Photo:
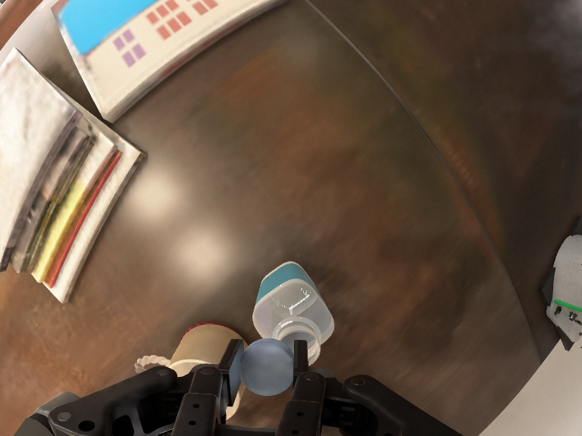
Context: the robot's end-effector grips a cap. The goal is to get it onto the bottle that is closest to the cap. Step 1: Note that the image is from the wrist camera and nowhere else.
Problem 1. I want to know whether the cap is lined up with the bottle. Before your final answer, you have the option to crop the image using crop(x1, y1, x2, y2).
crop(190, 250, 360, 420)
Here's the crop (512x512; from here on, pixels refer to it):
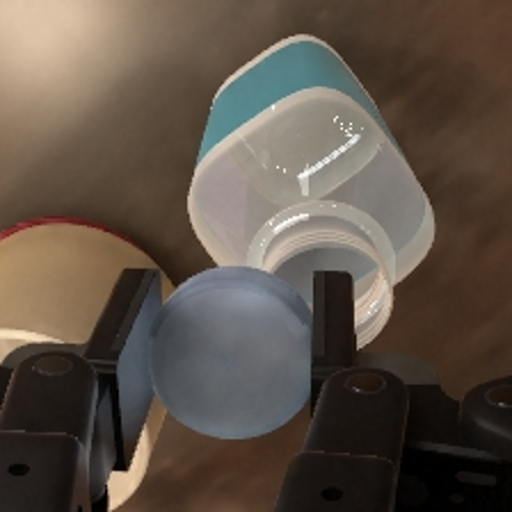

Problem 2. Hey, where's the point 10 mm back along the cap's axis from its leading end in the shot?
(232,354)

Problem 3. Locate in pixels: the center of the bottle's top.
(326,302)

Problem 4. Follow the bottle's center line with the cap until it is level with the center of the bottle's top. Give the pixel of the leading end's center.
(238,322)

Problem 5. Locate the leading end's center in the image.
(236,342)

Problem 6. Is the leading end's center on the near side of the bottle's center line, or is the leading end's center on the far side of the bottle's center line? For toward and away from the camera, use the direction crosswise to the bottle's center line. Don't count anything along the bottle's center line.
Far side

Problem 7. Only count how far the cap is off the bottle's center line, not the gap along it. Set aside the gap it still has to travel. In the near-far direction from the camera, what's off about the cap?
It's too far from the camera.

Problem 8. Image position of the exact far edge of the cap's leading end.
(240,417)

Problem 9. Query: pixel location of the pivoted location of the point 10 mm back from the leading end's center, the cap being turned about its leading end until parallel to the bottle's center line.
(235,368)

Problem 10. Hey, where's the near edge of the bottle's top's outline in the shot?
(324,241)

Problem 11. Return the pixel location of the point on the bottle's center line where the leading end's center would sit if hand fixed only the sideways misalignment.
(329,321)

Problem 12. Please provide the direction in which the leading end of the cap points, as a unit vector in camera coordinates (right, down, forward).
[0.00, 0.27, 0.96]

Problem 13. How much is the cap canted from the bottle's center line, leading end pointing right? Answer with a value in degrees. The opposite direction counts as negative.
2.2

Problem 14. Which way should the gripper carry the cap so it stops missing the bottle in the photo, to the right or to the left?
It should carry it to the right.

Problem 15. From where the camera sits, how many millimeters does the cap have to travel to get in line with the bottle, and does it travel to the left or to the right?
17.6 mm, to the right

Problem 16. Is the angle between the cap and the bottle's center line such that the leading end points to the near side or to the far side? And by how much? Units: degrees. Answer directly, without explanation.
Far side, 15.9°

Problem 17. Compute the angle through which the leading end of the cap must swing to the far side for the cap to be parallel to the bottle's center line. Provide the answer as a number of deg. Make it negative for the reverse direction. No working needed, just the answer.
-15.9
